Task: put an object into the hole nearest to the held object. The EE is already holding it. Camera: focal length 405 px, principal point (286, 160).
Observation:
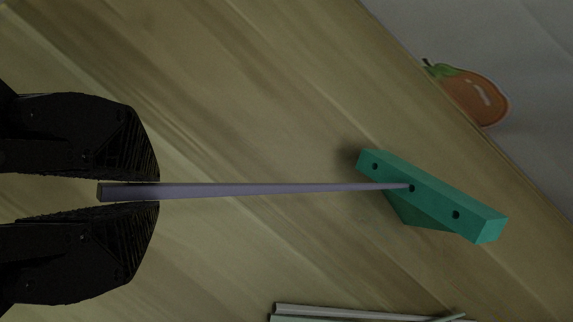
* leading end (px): (407, 185)
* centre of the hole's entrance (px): (411, 188)
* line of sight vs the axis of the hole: 33°
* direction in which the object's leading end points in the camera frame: [0.76, 0.03, 0.64]
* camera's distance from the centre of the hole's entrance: 35.4 cm
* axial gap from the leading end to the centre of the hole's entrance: 2.3 mm
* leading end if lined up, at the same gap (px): (409, 188)
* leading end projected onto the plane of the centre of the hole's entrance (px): (409, 185)
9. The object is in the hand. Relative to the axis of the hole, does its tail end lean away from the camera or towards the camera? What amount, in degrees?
0°
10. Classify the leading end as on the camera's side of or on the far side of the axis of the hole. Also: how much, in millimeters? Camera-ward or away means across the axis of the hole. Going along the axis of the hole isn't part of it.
1.7 mm to the far side
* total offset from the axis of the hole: 3.0 mm
